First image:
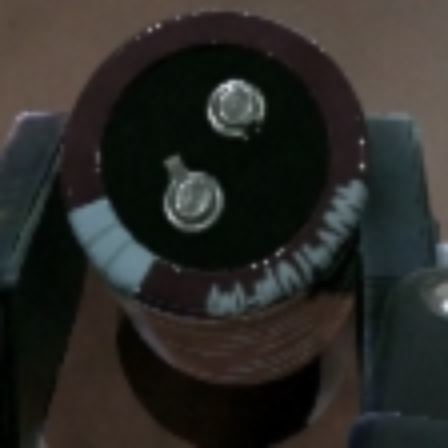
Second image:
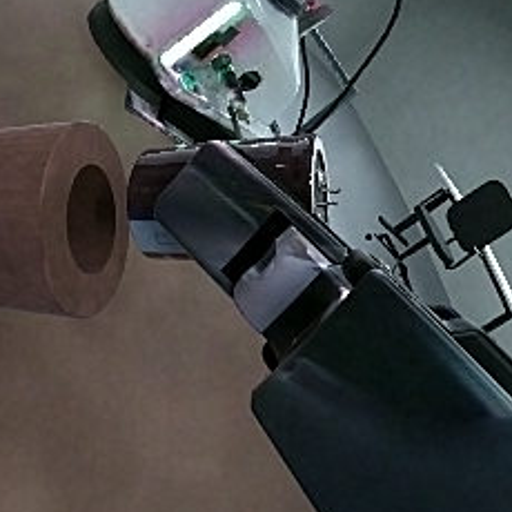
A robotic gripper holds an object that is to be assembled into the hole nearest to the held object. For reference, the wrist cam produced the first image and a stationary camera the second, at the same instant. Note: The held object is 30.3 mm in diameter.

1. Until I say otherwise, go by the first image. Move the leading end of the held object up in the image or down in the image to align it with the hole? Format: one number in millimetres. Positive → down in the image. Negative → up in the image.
+4.2
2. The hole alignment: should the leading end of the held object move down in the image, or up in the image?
down
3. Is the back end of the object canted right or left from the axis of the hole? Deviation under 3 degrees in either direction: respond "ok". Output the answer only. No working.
left
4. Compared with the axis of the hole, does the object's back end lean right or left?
left
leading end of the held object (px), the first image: (240, 256)
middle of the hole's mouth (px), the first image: (235, 322)
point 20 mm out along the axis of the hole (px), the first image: (249, 288)
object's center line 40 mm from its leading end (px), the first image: (218, 167)
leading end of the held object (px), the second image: (153, 203)
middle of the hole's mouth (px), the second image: (93, 219)
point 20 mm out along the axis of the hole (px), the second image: (160, 219)
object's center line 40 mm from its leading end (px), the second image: (300, 198)
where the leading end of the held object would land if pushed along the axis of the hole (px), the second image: (92, 204)
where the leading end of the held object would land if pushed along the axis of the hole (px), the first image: (227, 289)
